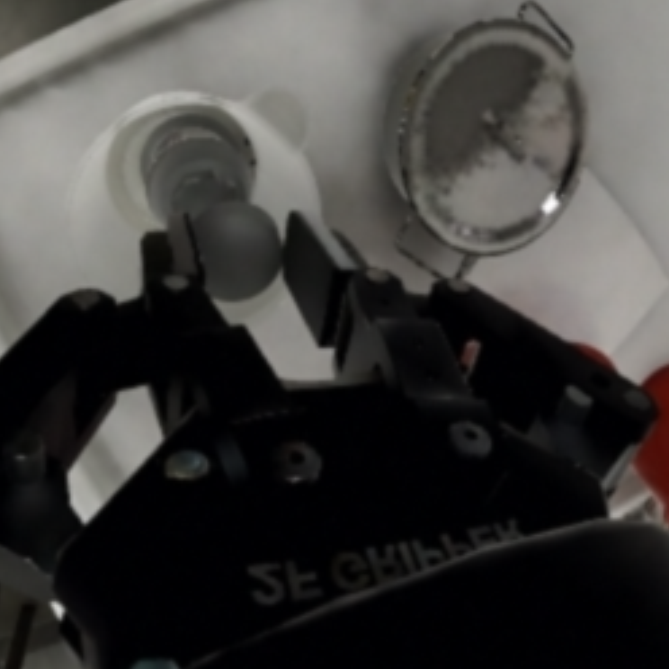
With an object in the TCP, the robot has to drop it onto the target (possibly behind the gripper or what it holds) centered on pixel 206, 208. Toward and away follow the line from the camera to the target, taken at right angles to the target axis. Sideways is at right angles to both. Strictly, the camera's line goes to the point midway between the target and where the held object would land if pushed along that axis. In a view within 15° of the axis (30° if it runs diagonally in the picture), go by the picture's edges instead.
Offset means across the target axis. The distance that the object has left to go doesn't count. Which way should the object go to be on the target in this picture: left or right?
left
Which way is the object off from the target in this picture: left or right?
right
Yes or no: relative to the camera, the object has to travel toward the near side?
Yes
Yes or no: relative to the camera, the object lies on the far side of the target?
Yes
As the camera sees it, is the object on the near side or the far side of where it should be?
the far side
